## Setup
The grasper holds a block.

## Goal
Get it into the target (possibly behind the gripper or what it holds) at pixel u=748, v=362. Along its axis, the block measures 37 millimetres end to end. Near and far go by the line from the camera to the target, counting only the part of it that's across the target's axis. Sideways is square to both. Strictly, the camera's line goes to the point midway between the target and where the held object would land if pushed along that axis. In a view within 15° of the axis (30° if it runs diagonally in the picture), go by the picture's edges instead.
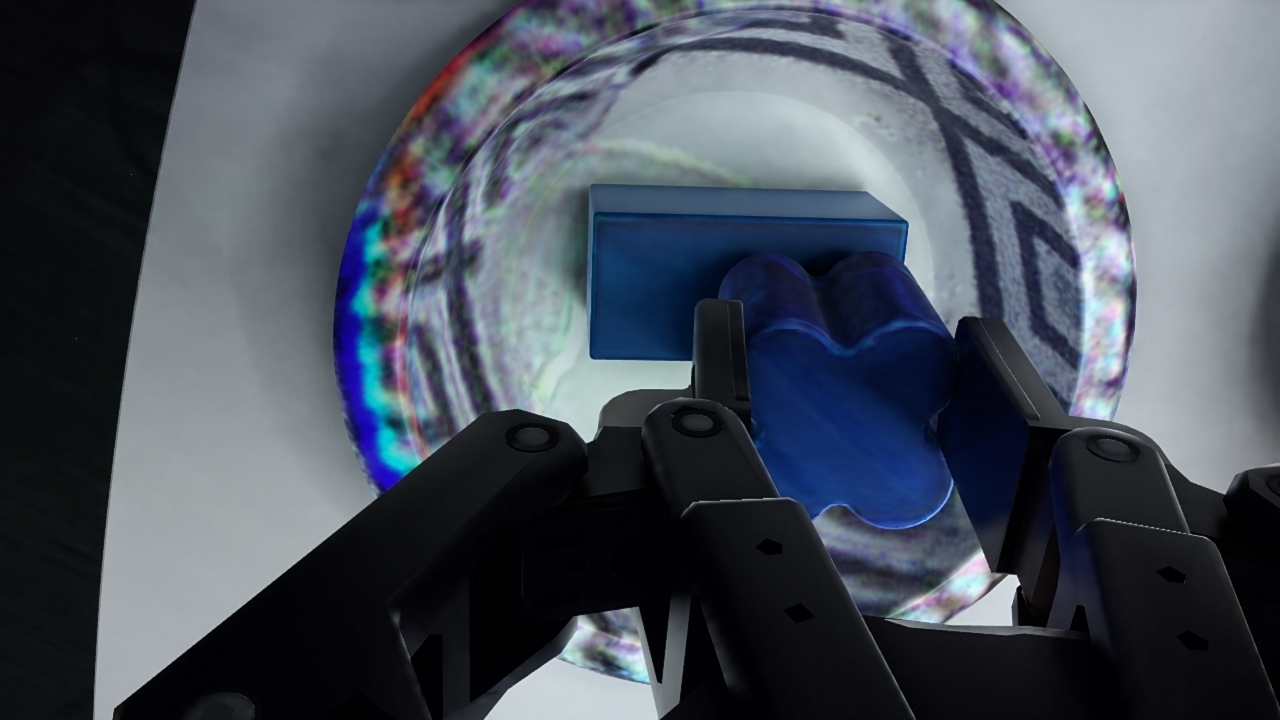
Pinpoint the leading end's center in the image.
x=814, y=344

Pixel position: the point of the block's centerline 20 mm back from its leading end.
x=828, y=388

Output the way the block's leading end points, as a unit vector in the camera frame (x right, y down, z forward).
[0.03, -0.38, 0.92]

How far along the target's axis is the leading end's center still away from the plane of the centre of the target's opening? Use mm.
3 mm

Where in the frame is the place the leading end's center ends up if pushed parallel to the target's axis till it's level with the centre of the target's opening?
x=811, y=340

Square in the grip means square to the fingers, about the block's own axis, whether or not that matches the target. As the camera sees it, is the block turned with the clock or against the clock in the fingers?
against

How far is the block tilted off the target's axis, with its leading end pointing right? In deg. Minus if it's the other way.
6

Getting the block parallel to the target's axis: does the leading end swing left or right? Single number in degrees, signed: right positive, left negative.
-6
